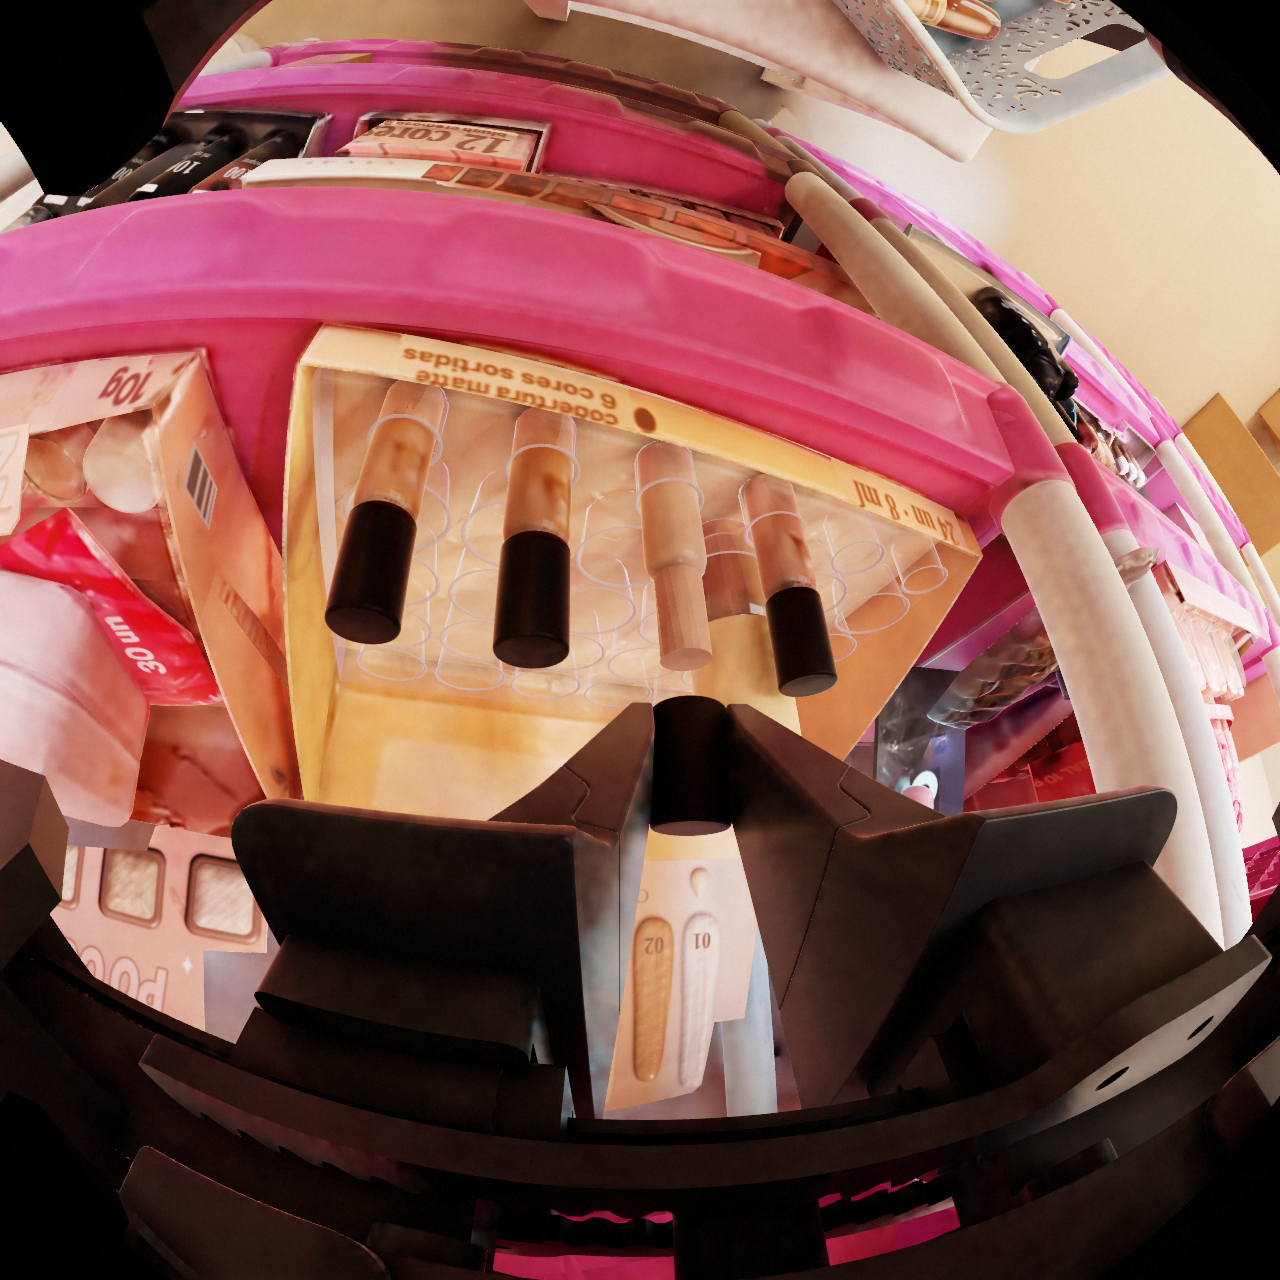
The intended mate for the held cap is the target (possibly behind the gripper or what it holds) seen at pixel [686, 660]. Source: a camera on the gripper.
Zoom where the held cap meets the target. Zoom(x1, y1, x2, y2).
zoom(500, 620, 810, 930)
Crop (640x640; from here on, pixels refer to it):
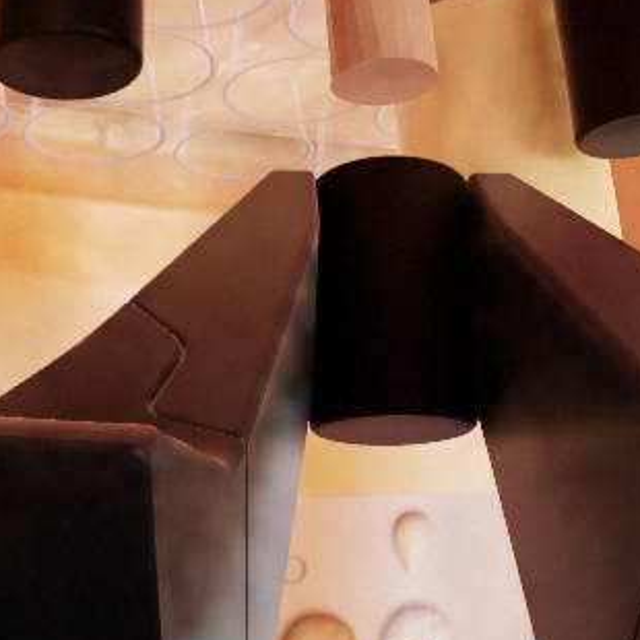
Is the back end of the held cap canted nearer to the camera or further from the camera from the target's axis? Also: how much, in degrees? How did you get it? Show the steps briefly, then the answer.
Leading end at x=389, y=185
20 mm back along its center line: x=394, y=392
If it were straight, that would be at x=409, y=393
The difference has a component of 2.2 px nearer to the camera
At about 2.03 px/mm, that's 2.2 / 2.03 = 1.1 mm
Its back end leans asin(1.1 / 20) = 3° that way, so its leading end points further from the camera
=> 3° nearer
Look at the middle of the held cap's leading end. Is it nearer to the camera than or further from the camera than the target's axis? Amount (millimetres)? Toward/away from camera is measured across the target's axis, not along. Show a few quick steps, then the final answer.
Leading end at x=389, y=185, target at x=384, y=82
Gap along the axis ≈ 12.2 mm
Pushed straight on, it lands at x=378, y=70
Its miss has a component of 13.2 px nearer to the camera
Scale that way ≈ 4.38 px/mm
Offset = 13.2 / 4.38 = 3.0 mm
=> 3.0 mm nearer
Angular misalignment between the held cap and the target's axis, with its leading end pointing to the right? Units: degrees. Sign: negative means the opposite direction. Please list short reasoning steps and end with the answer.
Leading end at x=389, y=185
20 mm back along its center line: x=394, y=392
If it were straight, that would be at x=409, y=393
The difference has a component of 14.7 px to the left
At about 11.33 px/mm, that's 14.7 / 11.33 = 1.3 mm
Its back end leans asin(1.3 / 20) = 4° that way, so its leading end points to the right
=> 4
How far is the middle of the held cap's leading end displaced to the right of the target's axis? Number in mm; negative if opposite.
-0.5
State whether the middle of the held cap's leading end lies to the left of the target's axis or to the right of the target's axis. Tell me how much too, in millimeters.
0.5 mm left
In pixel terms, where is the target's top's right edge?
x=438, y=76
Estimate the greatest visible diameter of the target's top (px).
108
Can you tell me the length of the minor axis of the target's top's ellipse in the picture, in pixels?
47
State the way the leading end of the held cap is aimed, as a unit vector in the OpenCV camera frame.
[0.01, -0.86, 0.51]
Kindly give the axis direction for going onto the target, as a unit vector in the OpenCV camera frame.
[-0.06, -0.88, 0.47]
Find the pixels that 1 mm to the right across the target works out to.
9.9
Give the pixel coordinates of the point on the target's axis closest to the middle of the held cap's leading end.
x=396, y=195
